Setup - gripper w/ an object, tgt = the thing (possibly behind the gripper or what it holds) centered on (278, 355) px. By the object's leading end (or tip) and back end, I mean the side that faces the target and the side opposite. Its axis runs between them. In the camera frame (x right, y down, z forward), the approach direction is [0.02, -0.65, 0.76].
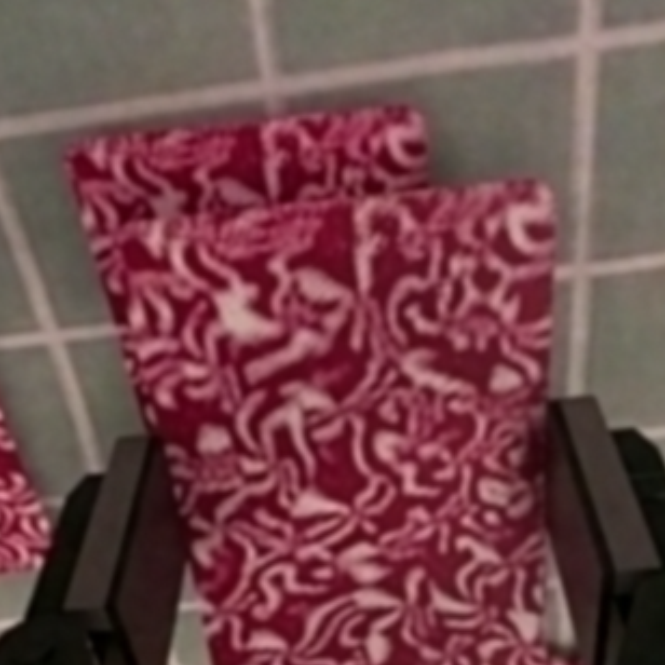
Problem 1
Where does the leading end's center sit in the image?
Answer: (357, 478)
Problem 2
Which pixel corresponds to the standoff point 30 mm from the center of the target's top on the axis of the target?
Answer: (270, 460)
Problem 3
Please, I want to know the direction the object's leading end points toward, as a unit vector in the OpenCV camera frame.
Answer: [0.01, -0.54, 0.84]
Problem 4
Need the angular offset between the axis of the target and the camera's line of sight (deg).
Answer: 33.3°
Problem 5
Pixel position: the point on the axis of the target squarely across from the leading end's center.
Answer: (268, 486)
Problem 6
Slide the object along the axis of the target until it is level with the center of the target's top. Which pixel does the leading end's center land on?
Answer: (353, 347)
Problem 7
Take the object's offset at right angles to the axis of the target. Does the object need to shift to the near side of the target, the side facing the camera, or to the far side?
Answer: far
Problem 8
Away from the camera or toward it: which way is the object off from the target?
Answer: toward
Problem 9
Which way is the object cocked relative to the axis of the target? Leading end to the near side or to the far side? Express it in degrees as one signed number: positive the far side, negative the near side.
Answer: 7.8
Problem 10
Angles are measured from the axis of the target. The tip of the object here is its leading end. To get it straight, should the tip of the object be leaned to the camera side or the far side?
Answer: Lean it 7.8° to the camera side.
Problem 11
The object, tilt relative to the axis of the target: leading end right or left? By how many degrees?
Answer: 0.0°
